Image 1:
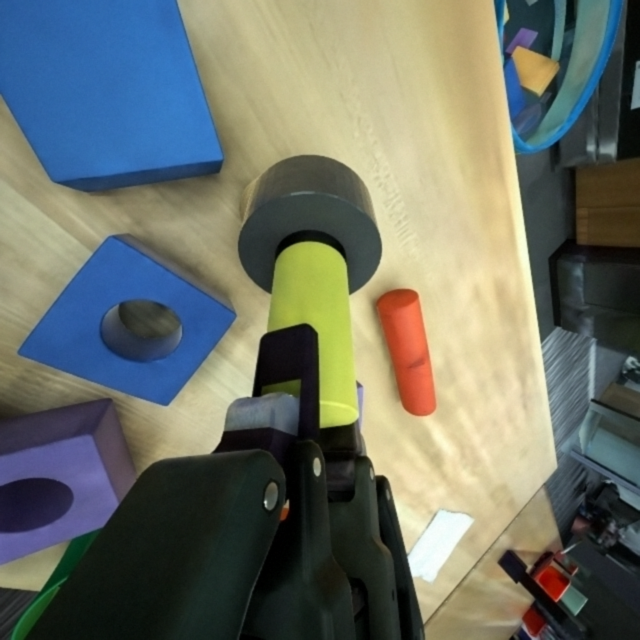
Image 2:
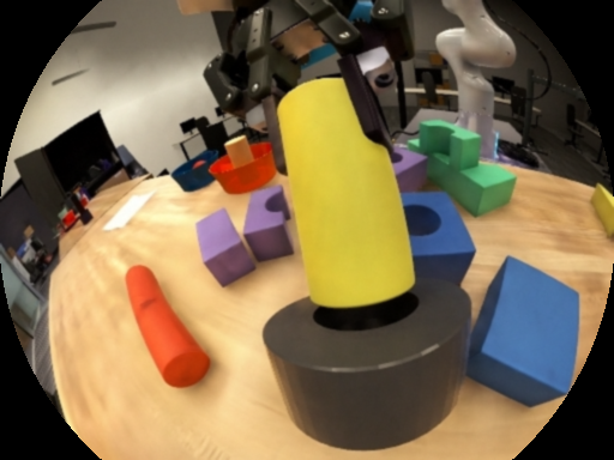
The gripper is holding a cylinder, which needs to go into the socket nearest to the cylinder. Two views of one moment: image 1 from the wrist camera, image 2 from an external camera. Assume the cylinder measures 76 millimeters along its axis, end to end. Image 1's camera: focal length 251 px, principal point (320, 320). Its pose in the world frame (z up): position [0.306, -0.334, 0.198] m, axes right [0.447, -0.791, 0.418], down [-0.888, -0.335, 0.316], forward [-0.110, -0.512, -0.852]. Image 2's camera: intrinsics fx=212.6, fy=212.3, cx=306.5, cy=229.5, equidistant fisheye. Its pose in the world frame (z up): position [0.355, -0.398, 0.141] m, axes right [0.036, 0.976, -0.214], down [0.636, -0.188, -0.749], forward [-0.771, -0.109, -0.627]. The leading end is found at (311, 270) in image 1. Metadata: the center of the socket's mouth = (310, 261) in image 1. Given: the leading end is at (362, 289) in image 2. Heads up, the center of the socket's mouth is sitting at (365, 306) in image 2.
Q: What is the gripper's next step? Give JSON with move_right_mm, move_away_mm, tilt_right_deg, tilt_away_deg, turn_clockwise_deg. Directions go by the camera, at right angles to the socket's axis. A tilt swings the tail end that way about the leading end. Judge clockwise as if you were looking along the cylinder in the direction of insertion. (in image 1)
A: {"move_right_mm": -0.2, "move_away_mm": 0.0, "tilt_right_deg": 0, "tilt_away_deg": -1, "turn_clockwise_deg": 0}
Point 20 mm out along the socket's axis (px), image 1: (310, 289)
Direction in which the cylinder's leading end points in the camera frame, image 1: [-0.01, -0.83, 0.55]
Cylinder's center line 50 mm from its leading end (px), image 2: (335, 157)
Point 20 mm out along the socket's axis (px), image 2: (357, 254)
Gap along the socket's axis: 6.7 mm
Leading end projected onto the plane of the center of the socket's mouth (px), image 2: (364, 306)
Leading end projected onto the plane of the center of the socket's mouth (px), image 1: (311, 261)
